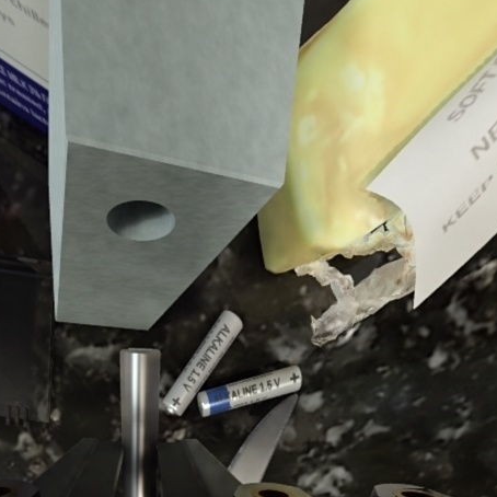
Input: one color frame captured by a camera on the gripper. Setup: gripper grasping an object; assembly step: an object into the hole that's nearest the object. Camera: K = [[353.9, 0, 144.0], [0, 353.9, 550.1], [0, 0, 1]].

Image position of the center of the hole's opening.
(140, 222)

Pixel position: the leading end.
(140, 348)

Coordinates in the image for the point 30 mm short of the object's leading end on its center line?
(139, 465)

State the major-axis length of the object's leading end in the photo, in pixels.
41 px

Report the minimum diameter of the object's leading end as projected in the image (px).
0 px

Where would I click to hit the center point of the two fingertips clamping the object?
(139, 479)

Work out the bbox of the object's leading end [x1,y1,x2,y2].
[119, 348, 160, 349]

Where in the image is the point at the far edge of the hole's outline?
(140, 240)

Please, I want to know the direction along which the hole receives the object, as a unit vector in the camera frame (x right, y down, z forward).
[0.02, -0.95, -0.30]

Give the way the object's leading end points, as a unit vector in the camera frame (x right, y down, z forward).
[0.01, -0.86, -0.50]

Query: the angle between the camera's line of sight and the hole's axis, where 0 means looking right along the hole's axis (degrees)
65°

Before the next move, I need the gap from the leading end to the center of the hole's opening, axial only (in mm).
22.9 mm

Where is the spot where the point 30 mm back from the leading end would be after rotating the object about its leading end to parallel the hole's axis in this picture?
(138, 469)

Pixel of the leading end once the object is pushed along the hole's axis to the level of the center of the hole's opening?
(142, 238)

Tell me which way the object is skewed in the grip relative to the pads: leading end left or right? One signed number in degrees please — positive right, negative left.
0

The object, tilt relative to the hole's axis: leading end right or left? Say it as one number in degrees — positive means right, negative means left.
-1

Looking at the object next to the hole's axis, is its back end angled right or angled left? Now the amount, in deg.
right, 1°

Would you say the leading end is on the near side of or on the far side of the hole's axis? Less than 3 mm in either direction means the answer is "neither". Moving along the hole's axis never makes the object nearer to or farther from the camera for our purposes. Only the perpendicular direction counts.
far side

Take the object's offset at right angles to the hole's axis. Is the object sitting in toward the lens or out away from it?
out

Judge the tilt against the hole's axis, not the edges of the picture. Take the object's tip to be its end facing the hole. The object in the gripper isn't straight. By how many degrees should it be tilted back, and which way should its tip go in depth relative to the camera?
12°, tip away from the camera
